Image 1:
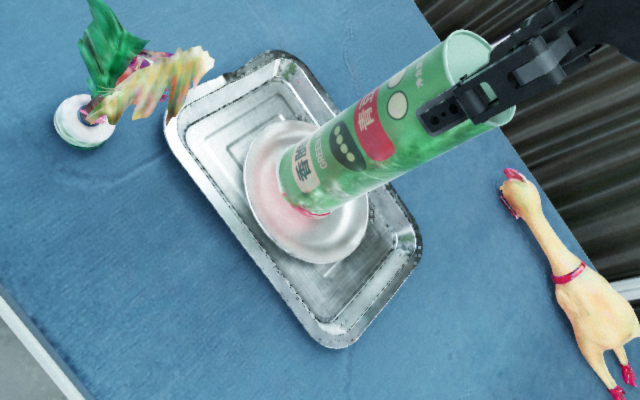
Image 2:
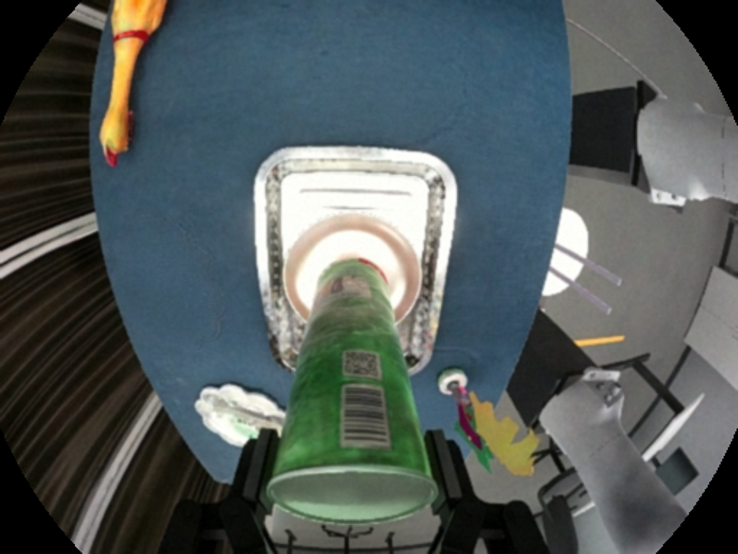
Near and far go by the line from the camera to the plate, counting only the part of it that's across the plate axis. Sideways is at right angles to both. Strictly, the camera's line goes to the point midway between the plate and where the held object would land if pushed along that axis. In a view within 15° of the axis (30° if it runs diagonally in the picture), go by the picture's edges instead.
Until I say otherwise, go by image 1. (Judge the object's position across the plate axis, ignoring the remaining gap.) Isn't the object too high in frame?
Yes
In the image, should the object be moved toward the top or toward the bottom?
Bottom
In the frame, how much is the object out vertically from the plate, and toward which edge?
7.5 mm, toward the top edge
